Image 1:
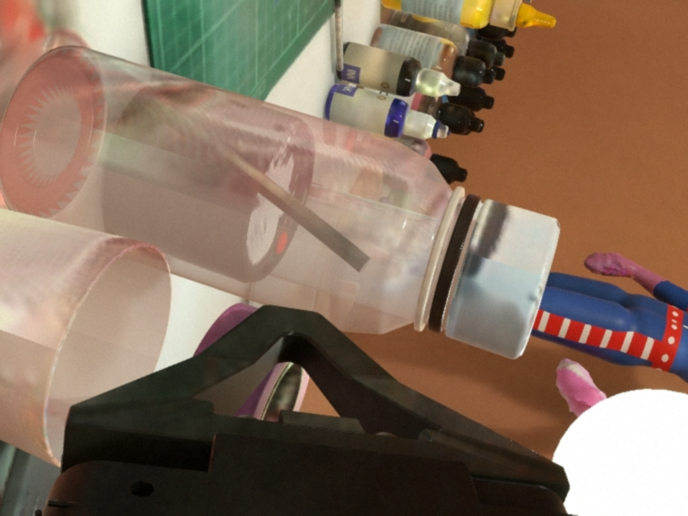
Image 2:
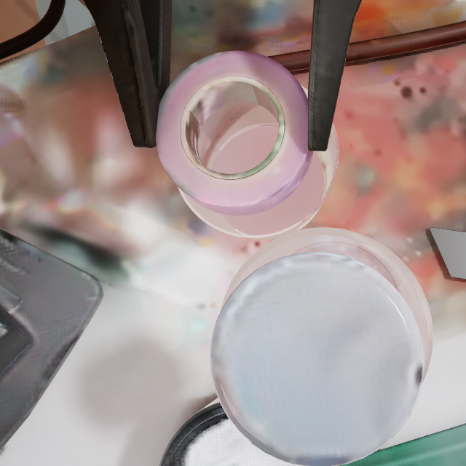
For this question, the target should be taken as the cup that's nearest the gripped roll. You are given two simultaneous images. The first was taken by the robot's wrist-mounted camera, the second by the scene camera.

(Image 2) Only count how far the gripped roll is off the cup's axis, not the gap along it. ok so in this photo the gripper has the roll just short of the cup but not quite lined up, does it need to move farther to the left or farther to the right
farther to the right

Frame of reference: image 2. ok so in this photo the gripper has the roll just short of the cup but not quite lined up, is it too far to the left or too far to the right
too far to the left

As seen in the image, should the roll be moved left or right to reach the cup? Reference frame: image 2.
Right

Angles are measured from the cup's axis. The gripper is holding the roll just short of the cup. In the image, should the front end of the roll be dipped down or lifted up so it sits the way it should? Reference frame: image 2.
up

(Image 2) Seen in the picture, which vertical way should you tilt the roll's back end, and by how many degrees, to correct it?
Down, 1.9°

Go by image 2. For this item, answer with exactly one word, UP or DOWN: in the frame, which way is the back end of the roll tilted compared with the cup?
UP

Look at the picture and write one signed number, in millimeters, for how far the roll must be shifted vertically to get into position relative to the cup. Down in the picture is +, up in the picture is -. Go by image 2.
-2 mm

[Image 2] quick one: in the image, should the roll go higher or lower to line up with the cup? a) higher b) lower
a

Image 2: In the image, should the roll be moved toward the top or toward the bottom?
Top
